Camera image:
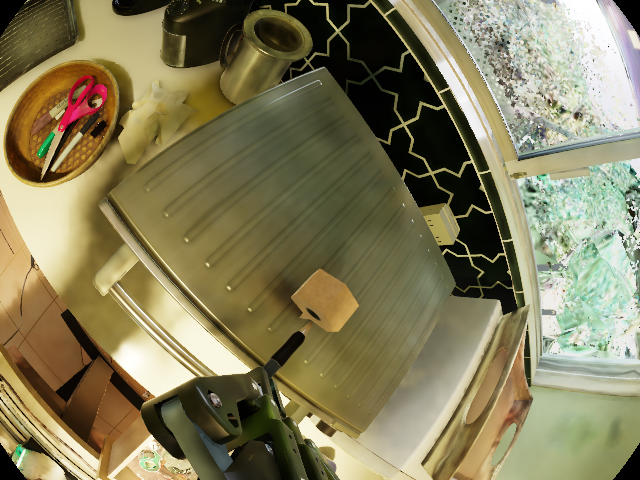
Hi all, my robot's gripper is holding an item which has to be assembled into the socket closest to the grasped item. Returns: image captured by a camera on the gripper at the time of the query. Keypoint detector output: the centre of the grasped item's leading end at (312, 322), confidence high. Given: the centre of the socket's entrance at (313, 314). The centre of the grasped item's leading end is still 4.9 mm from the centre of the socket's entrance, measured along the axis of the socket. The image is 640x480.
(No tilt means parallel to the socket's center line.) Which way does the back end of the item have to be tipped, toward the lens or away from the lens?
Away from the lens
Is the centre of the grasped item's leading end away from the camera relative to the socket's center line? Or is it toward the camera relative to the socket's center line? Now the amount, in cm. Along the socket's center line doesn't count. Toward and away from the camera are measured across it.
Hard to tell from this view: somewhere between 0.60 cm toward and 1.00 cm away. A closer look or another angle would help.
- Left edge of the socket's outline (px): (306, 308)
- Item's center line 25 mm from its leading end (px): (294, 342)
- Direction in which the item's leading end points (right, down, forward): [0.54, -0.45, 0.71]
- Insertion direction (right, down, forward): [0.63, -0.64, 0.44]
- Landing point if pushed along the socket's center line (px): (316, 317)
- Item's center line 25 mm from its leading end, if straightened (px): (292, 344)
